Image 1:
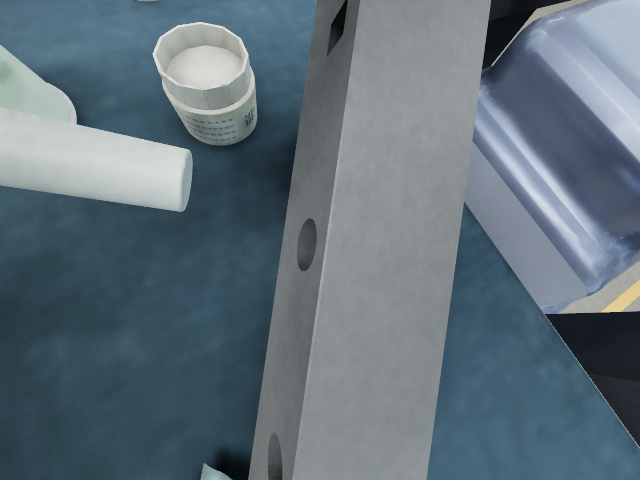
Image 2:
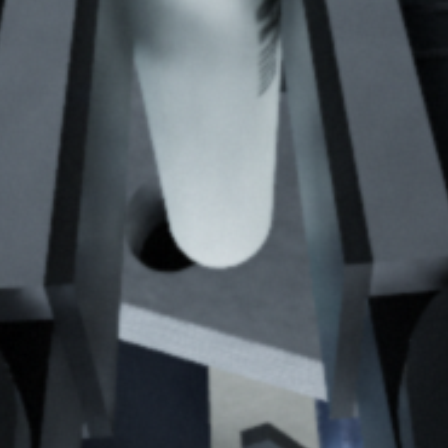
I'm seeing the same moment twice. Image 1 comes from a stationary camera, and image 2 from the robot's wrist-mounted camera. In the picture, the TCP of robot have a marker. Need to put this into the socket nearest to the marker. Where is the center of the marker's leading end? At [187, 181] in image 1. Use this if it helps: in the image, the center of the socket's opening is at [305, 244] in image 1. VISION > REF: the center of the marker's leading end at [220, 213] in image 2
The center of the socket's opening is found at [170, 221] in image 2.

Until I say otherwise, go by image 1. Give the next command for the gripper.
Tilt the marker's tail end 3 degrees toward the viewer, pivoting on its leading end. Move the marker 11.7 mm toward the bottom of the picture and 3.7 mm away from the viewer. Then push it straight in.
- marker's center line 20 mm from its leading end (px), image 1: [86, 162]
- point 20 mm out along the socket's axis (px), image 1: [240, 235]
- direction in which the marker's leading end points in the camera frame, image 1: [0.93, 0.13, 0.35]
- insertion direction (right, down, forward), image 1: [0.91, 0.13, 0.40]
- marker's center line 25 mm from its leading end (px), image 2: [216, 153]
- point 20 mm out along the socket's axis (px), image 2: [162, 190]
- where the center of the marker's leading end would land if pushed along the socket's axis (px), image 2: [225, 265]
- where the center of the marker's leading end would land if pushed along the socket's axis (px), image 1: [316, 207]
